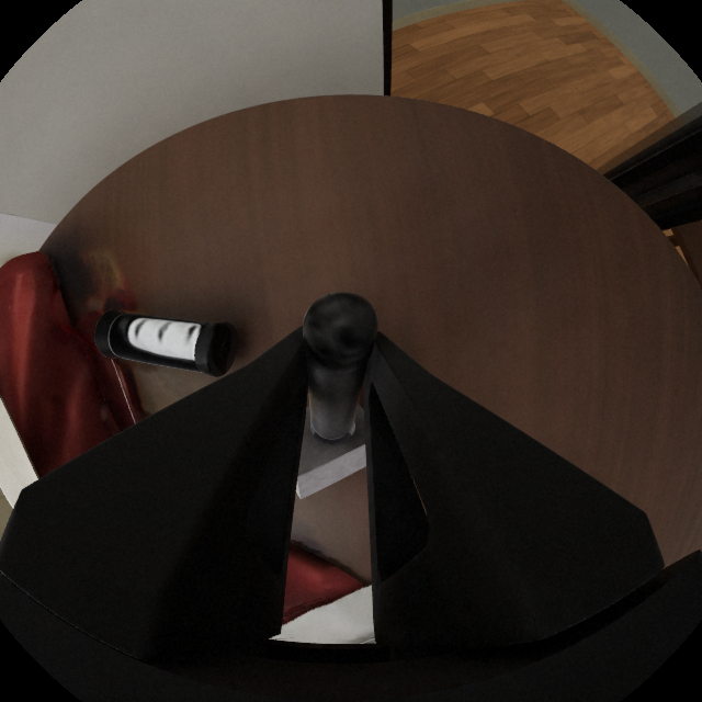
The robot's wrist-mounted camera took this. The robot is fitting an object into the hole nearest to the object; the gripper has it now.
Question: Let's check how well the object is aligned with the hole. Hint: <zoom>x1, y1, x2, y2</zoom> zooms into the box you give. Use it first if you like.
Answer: <zoom>230, 290, 470, 530</zoom>
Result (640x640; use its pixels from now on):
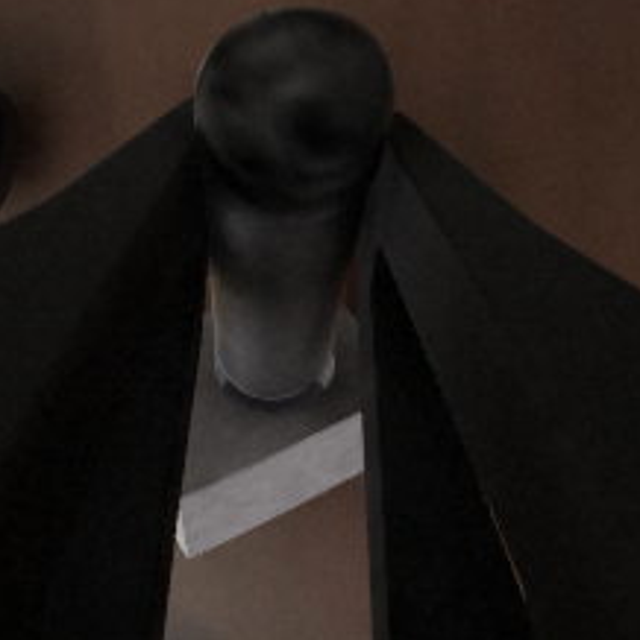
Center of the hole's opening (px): [274, 362]
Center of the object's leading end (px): [270, 356]
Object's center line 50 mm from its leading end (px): [285, 134]
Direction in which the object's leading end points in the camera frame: [-0.08, 0.61, 0.79]
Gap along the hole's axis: 1.5 mm
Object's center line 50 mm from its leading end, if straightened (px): [286, 59]
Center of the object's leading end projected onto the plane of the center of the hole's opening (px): [270, 362]
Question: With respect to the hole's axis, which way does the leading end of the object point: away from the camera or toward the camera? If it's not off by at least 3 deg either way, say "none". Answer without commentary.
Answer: Away
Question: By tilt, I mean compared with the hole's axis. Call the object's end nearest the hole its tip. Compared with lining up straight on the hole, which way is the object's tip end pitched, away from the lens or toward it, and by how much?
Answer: Away from the lens, 12.7°
